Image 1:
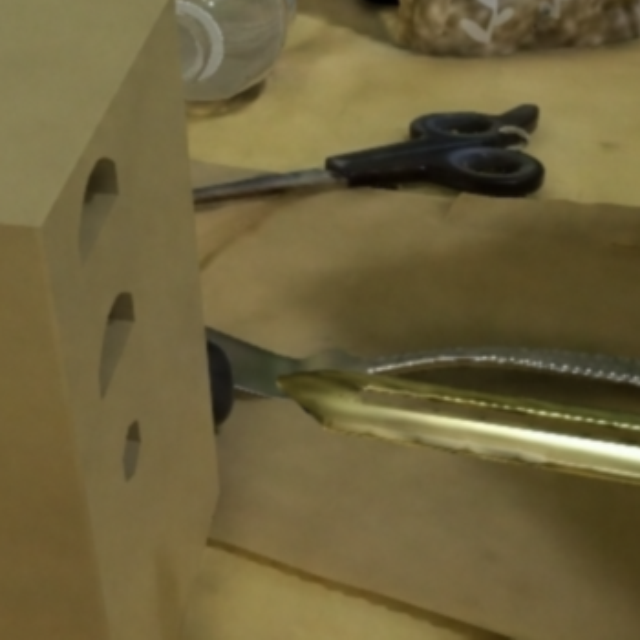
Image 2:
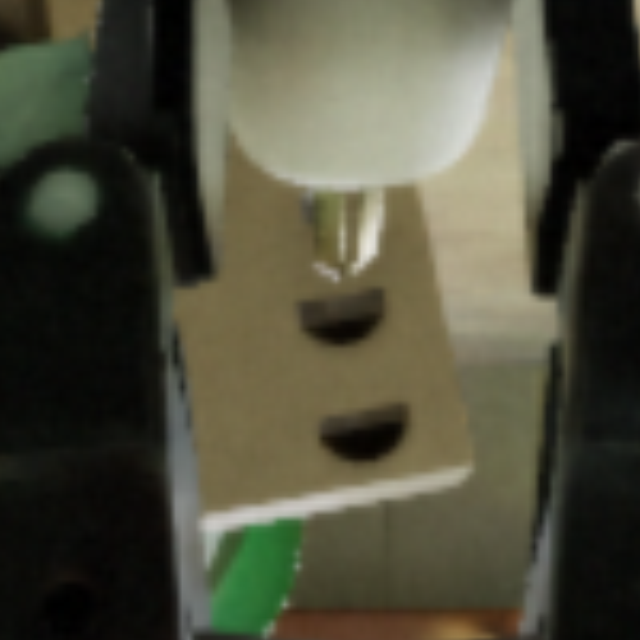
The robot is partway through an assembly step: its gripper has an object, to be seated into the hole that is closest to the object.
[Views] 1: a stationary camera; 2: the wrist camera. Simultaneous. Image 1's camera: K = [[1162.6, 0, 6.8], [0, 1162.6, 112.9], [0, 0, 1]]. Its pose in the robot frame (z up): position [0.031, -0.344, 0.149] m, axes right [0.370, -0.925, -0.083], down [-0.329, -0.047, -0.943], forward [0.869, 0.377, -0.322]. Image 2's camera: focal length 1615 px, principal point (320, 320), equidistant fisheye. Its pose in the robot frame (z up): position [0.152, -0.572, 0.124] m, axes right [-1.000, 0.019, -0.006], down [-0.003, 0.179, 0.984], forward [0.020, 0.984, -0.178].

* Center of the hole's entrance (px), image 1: (115, 333)
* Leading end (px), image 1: (276, 380)
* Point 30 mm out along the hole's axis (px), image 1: (366, 364)
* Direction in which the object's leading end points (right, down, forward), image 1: [-0.92, -0.11, 0.37]
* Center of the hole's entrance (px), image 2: (344, 319)
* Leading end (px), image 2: (346, 275)
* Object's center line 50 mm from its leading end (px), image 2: (352, 170)
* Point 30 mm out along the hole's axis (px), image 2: (343, 283)
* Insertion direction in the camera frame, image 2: [0.02, 0.18, 0.98]
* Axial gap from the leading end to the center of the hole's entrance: 19.8 mm
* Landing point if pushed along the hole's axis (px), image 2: (346, 299)
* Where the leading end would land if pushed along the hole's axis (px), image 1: (116, 359)

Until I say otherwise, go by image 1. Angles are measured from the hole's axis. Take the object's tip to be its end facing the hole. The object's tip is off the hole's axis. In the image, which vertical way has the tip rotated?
Up

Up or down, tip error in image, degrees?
Up 4°

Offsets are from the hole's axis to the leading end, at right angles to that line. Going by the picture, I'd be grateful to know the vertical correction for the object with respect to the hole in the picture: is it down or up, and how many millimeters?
Up, 3.2 mm

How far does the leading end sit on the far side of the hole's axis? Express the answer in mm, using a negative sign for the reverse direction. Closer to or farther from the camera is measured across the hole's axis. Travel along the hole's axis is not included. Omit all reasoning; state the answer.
1.5

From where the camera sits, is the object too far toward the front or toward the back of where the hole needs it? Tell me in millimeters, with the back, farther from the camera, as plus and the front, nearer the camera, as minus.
+1.5 mm
